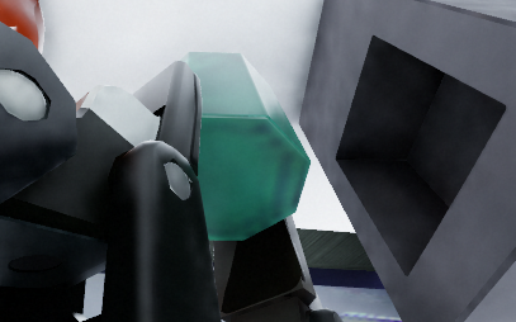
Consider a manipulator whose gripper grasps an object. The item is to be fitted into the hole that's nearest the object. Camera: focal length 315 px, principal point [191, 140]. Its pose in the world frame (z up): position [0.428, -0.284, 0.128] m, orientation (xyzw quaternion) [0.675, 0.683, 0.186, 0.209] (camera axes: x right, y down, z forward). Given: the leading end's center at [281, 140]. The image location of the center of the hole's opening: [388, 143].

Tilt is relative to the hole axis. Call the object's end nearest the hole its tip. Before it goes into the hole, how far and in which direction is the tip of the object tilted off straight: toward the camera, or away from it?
3° away from the camera
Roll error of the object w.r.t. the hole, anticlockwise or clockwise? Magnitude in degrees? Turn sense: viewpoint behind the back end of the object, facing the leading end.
clockwise, 1 degree
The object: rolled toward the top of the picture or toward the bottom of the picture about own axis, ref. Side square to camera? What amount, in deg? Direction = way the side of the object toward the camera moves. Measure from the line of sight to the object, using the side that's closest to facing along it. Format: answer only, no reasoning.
down, 33 degrees
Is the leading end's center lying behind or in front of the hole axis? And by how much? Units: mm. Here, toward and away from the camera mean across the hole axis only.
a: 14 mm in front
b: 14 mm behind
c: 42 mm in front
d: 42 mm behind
b
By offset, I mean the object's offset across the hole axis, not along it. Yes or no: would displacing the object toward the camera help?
Yes
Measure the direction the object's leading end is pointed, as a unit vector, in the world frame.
[0.03, 1.00, -0.05]
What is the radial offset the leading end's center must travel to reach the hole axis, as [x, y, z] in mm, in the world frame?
[-7.2, 0.0, 11.6]
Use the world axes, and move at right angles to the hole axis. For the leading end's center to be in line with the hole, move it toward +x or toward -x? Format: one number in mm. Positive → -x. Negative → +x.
7
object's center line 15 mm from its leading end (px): [228, 139]
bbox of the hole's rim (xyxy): [334, 33, 509, 278]
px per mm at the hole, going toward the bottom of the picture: 4.2
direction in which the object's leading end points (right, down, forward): [1.00, 0.02, 0.03]
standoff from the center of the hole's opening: 21 mm
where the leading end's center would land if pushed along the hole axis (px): [359, 142]
